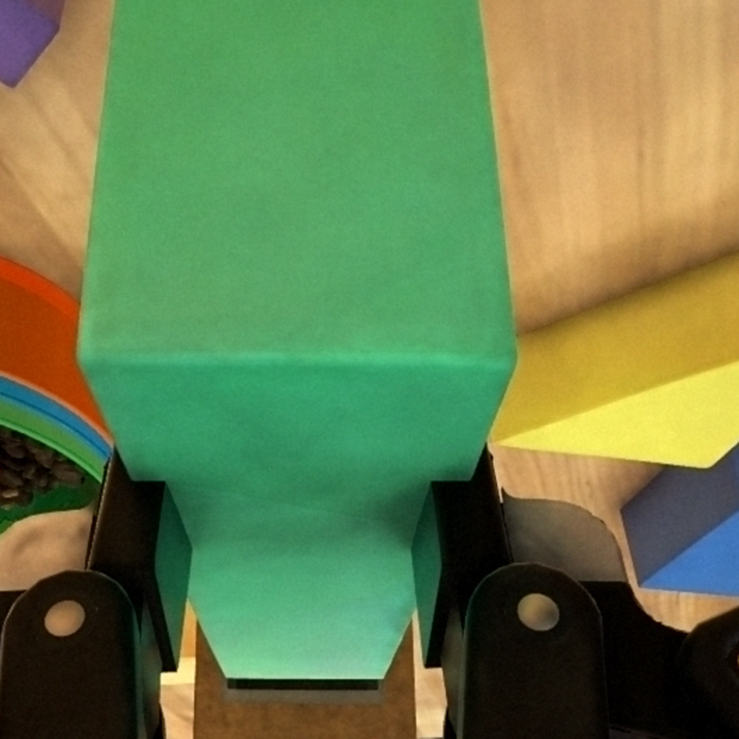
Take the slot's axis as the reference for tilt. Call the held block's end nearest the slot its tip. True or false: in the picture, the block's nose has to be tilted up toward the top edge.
True
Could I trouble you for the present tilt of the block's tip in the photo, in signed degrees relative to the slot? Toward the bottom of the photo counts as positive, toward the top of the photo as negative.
+7°
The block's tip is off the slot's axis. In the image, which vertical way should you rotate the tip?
Up
